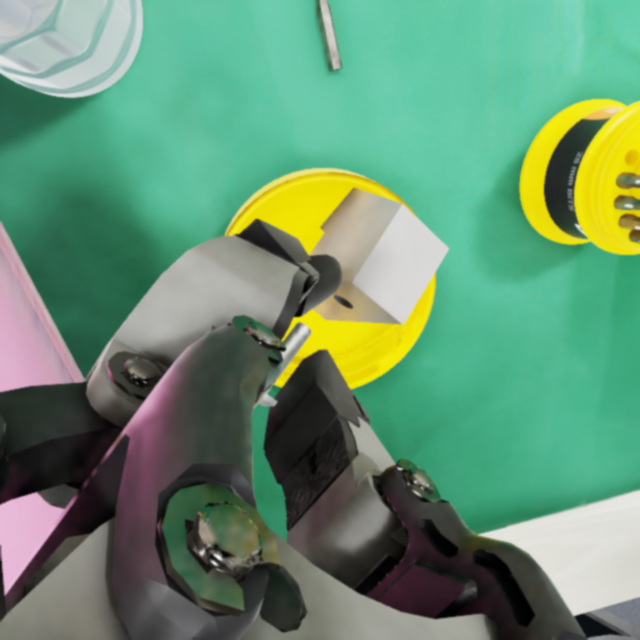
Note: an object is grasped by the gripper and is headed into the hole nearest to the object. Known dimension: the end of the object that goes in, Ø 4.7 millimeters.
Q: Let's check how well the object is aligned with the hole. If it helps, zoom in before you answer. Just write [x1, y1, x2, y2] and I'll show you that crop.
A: [260, 260, 380, 380]
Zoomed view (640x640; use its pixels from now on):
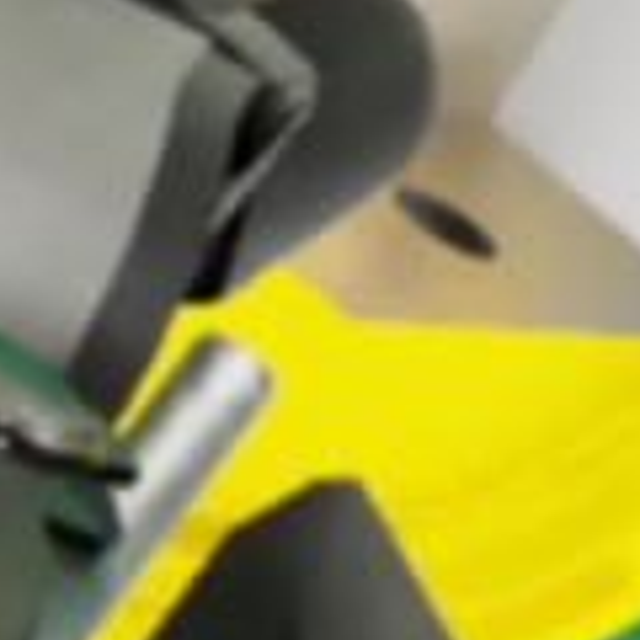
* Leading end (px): [242, 354]
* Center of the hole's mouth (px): [444, 223]
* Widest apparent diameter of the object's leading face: 96 px
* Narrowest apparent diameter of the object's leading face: 16 px
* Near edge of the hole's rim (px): [455, 209]
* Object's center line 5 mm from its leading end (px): [182, 435]
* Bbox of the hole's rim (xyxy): [392, 187, 497, 259]
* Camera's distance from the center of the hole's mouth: 12.6 cm
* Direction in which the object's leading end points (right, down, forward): [0.58, -0.79, 0.19]
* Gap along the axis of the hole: 11.7 mm
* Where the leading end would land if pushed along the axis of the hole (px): [368, 162]
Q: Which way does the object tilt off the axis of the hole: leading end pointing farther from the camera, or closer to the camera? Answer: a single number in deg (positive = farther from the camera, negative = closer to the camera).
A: -1
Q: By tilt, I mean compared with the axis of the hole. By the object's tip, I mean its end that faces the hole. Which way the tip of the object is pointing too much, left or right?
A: It points too much to the right.
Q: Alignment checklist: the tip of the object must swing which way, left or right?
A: left
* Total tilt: 4°
